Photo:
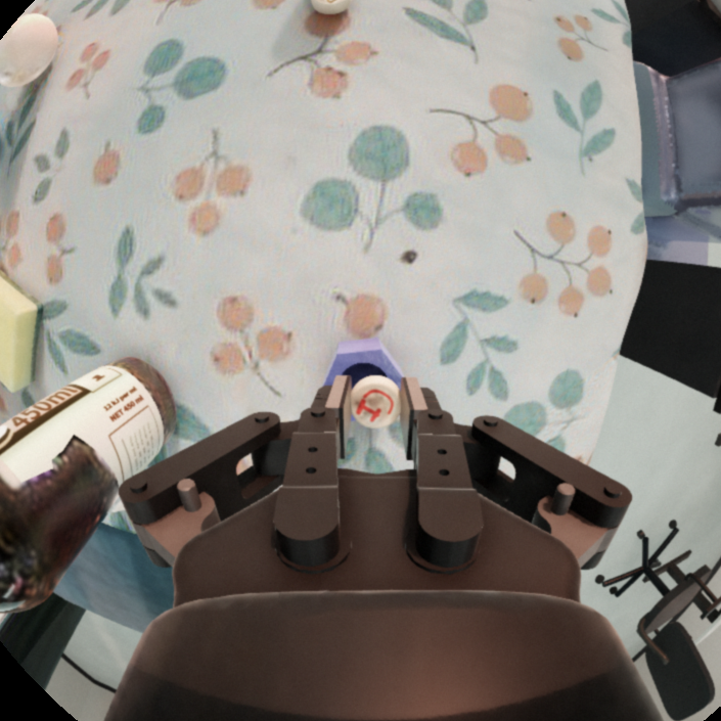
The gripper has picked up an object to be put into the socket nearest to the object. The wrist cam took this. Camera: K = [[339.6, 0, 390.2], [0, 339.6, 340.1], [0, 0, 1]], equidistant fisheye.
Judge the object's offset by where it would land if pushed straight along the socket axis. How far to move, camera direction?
1.3 mm toward the camera.

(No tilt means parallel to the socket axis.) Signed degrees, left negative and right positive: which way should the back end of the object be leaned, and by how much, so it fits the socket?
+5°

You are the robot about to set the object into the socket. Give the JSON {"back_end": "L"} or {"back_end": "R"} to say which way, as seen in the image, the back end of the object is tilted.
{"back_end": "L"}

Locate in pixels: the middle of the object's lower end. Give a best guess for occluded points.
(376, 397)

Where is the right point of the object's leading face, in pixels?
(400, 395)

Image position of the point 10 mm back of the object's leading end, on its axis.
(375, 406)

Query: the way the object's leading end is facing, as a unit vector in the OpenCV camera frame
[-0.03, -0.24, 0.97]

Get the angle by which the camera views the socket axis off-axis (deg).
22

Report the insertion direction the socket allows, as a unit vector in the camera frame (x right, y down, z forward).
[-0.11, -0.24, 0.96]

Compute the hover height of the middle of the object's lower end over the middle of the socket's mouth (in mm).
12.5

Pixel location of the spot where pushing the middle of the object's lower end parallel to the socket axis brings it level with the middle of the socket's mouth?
(374, 387)

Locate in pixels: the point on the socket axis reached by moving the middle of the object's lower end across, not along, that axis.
(364, 396)
